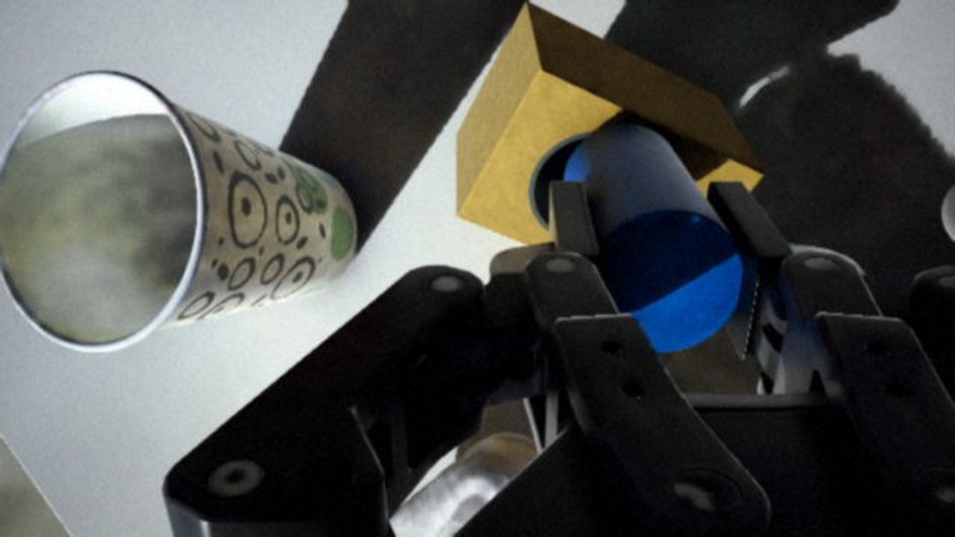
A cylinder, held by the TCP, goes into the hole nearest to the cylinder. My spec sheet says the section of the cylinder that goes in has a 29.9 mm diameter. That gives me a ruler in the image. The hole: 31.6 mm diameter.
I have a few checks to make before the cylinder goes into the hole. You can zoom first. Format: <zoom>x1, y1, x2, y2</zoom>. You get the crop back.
<zoom>410, 0, 840, 430</zoom>
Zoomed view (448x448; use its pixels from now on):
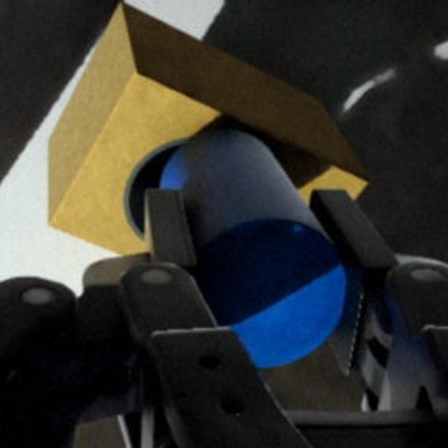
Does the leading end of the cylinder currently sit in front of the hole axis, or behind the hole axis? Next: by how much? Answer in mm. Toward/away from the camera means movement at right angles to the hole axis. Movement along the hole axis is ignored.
in front, 2.8 mm
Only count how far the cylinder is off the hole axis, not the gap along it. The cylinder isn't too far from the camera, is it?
No, it isn't.
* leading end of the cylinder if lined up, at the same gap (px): (193, 206)
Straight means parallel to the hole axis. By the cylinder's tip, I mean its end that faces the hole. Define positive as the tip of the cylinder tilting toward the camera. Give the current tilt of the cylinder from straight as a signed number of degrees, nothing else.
-11
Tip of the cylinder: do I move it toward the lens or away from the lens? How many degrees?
Toward the lens, 11°
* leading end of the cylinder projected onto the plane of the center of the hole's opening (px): (217, 180)
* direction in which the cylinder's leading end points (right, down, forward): [0.02, -0.43, 0.90]
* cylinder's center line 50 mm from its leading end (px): (258, 274)
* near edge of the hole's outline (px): (174, 145)
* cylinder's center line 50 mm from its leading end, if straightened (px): (263, 317)
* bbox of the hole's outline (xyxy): [128, 142, 253, 250]
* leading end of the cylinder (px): (220, 188)
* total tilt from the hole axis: 11°
